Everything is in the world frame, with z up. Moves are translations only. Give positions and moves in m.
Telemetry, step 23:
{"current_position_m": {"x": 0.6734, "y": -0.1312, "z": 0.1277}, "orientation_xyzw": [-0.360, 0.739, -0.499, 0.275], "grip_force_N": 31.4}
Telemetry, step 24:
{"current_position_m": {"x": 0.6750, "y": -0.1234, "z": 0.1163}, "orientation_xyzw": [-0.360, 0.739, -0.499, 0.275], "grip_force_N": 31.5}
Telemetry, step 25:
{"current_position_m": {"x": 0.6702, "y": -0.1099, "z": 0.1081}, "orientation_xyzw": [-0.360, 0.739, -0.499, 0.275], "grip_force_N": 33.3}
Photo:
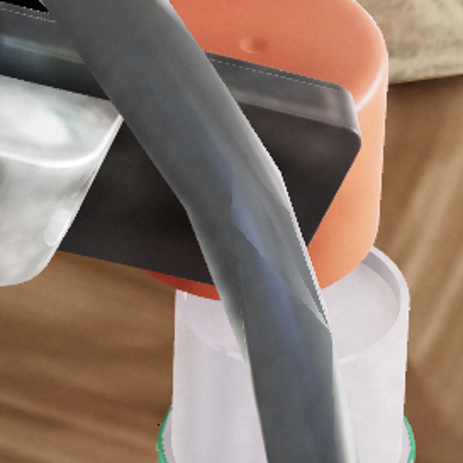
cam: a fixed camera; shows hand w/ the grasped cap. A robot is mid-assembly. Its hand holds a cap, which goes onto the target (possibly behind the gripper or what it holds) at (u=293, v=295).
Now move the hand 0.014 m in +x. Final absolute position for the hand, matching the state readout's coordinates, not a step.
{"x": 0.6842, "y": -0.1099, "z": 0.1081}
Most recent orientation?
[-0.360, 0.739, -0.499, 0.275]
